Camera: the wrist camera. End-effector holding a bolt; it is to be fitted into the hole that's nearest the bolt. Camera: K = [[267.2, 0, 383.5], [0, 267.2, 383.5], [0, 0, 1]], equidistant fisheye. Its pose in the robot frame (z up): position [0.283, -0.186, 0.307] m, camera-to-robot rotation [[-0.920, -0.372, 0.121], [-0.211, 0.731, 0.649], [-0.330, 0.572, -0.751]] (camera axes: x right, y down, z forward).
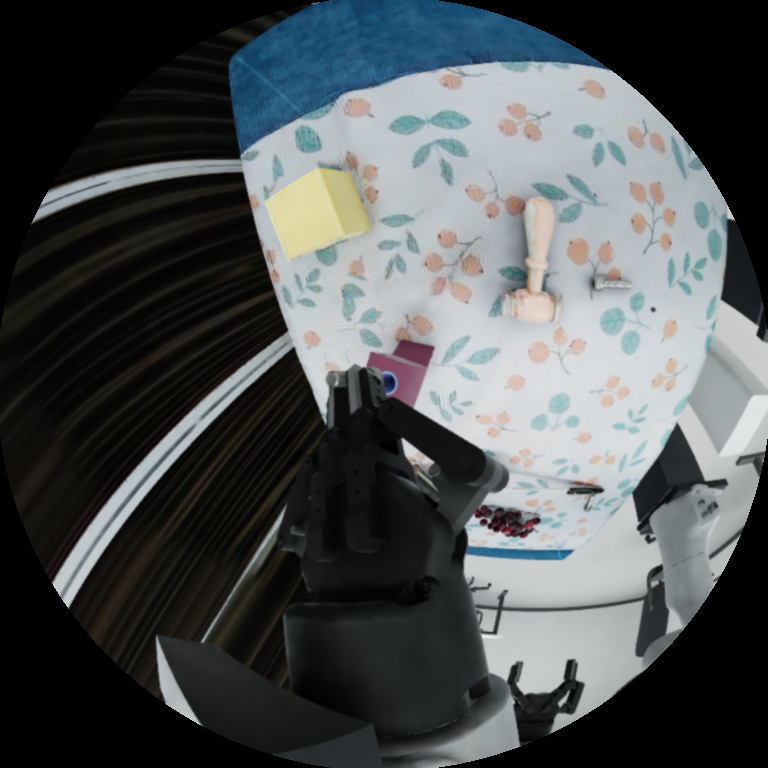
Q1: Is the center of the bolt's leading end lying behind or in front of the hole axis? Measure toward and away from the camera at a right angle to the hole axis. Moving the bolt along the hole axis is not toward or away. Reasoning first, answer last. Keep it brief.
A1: Leading end at [374, 378], hole at [386, 383]
Gap along the axis ≈ 42.7 mm
Pushed straight in, it lands at [395, 376]
Its miss has a component of 9.5 px toward the viewer
Scale that way ≈ 1.05 px/mm
Offset = 9.5 / 1.05 = 9.0 mm
Answer: In front

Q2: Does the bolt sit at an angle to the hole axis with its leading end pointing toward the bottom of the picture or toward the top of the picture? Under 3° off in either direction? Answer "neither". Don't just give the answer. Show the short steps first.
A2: Leading end at [374, 378]
30 mm back along its center line: [350, 378]
If it were straight, that would be at [354, 379]
The difference has a component of 1.1 px toward the top of the picture
At about 1.58 px/mm, that's 1.1 / 1.58 = 0.7 mm
Its back end leans asin(0.7 / 30) = 1° that way, so its leading end points toward the bottom of the picture
Answer: neither

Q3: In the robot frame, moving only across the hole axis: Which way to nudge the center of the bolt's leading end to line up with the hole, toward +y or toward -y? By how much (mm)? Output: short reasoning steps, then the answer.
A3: Move toward the bottom of the picture ≈ 5.0 mm, along [-0.46, 0.72, 0.53]
Move away from the viewer ≈ 9.1 mm, along [0.86, 0.51, 0.05]
y: 5.0 × 0.72 + 9.1 × 0.51 = 8.2 mm
Answer: 8.2 mm +y

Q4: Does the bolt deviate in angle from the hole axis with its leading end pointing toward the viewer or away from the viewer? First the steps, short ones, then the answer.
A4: Leading end at [374, 378]
30 mm back along its center line: [350, 378]
If it were straight, that would be at [354, 379]
The difference has a component of 3.5 px away from the viewer
At about 1.36 px/mm, that's 3.5 / 1.36 = 2.6 mm
Its back end leans asin(2.6 / 30) = 5° that way, so its leading end points toward the viewer
Answer: Toward

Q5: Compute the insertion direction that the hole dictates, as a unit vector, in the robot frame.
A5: [-0.24, 0.48, -0.85]

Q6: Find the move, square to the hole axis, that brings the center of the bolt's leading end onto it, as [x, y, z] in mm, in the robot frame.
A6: [5.5, 8.2, 3.1]
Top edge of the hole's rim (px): [385, 373]
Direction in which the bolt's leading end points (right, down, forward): [0.48, -0.03, 0.88]
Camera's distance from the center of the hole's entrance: 23.8 cm
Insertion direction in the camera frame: [0.40, -0.05, 0.92]
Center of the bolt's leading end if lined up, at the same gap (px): [364, 385]
